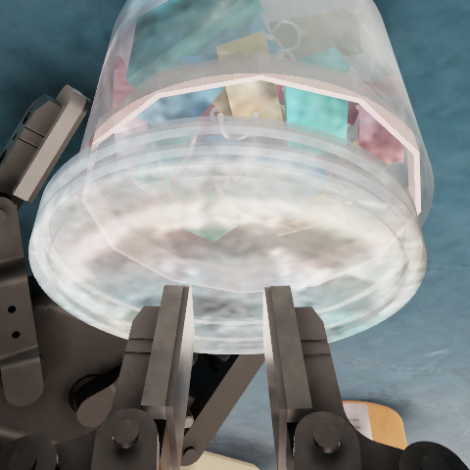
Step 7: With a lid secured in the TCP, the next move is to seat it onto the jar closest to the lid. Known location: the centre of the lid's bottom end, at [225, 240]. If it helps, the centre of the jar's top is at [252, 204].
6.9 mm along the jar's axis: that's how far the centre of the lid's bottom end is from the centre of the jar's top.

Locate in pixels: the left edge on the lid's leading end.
[44, 238]

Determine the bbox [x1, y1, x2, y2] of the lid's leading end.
[39, 115, 416, 317]

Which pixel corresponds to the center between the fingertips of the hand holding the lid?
[228, 330]

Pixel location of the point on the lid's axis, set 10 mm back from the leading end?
[225, 273]

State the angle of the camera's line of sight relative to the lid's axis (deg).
59.5°

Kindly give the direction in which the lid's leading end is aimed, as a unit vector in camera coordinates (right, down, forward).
[0.03, -0.72, 0.69]

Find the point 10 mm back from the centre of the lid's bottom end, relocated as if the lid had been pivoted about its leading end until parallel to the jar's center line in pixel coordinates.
[224, 272]

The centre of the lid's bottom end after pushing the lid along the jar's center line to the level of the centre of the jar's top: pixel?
[225, 219]

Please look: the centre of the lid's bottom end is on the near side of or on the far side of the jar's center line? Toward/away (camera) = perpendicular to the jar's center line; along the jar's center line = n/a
far side

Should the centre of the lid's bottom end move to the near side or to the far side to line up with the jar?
near side

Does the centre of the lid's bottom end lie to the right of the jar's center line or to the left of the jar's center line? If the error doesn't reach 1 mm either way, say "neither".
left

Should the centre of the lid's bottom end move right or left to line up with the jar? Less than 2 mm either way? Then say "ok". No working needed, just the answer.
right

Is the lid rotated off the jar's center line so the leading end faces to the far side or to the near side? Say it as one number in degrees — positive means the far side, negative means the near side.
-3.9

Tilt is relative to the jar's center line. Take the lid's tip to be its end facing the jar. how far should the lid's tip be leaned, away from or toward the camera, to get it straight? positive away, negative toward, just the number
+3.9°
